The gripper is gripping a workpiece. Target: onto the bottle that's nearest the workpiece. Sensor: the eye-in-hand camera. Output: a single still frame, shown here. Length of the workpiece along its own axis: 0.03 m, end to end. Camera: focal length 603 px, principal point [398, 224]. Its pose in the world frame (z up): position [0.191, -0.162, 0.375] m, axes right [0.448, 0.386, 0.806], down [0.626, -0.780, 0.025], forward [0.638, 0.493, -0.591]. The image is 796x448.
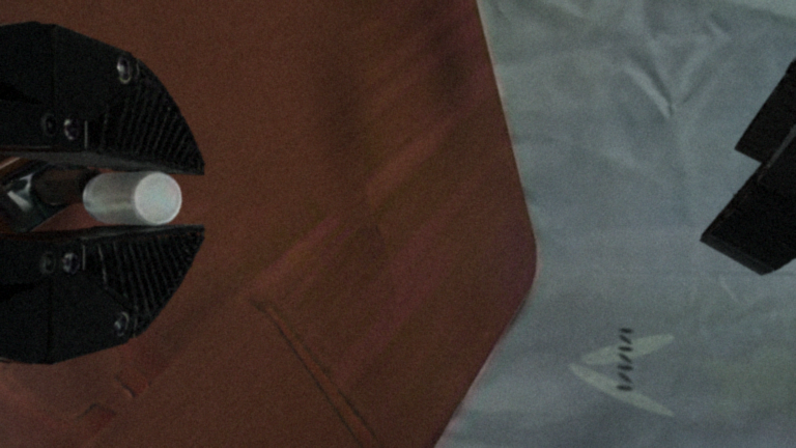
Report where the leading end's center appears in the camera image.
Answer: [109, 198]
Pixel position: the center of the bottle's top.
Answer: [91, 186]
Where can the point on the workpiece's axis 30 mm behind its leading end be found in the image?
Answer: [158, 198]
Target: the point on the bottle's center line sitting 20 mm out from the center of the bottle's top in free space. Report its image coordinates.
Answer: [123, 185]
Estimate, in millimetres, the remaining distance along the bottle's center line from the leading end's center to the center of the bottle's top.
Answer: 15 mm
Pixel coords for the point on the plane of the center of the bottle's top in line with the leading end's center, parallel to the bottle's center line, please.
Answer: [85, 198]
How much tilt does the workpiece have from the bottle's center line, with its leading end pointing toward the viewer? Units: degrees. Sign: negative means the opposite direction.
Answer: -2.8
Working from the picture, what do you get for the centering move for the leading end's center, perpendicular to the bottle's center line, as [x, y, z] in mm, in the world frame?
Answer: [-1.1, 4.5, 0.0]
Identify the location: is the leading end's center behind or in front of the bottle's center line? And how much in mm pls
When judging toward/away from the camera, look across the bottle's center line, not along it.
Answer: In front, 2 mm
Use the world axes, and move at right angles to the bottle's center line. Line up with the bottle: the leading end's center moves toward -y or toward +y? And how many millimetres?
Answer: +y, 5 mm
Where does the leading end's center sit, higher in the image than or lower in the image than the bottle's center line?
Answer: Lower
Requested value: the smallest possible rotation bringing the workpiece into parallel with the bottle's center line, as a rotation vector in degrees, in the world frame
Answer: [-2, 2, 0]
